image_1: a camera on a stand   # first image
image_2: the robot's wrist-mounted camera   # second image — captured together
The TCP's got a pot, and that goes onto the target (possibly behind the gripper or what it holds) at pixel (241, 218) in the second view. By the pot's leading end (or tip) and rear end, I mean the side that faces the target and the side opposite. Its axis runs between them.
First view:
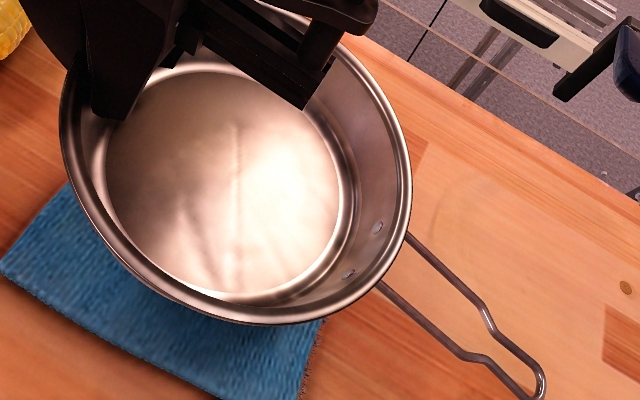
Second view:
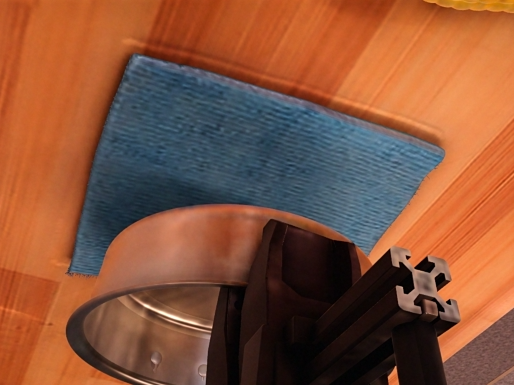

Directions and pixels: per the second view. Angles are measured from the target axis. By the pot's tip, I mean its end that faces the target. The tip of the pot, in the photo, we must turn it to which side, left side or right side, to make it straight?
left

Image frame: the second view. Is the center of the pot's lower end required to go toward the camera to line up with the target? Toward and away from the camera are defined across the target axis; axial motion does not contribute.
Yes

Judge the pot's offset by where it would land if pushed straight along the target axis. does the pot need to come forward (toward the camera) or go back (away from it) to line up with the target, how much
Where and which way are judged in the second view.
forward, 1 mm

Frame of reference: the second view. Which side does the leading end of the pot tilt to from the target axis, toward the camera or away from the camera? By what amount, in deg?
Toward, 11°
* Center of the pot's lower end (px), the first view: (236, 175)
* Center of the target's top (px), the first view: (224, 212)
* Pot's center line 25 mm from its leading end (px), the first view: (263, 140)
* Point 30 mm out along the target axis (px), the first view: (233, 169)
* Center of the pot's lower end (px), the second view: (241, 275)
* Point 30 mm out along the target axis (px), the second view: (241, 280)
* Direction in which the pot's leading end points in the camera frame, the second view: [0.07, -0.79, 0.60]
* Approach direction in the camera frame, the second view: [-0.03, -0.66, 0.75]
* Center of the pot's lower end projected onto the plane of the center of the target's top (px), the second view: (241, 220)
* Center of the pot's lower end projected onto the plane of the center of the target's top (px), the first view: (226, 212)
